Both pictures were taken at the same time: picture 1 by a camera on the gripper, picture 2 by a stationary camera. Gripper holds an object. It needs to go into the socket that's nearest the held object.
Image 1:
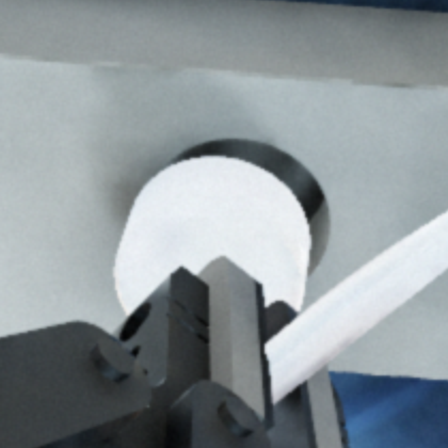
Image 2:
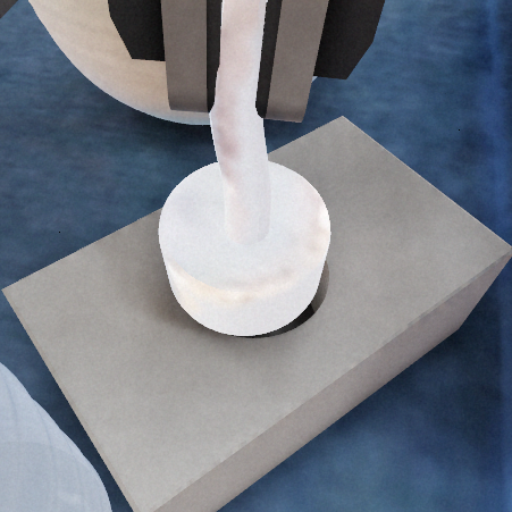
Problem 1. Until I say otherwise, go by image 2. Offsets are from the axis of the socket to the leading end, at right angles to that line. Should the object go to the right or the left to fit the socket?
It should go to the right.
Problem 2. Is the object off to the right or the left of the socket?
It's off to the left.
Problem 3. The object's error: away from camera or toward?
Toward the camera.
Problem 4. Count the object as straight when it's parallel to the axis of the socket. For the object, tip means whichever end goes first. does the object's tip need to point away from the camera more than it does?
no
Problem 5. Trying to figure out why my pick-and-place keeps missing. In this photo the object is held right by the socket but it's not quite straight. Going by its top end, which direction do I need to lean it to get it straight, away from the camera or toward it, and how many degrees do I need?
Away from the camera, 5°
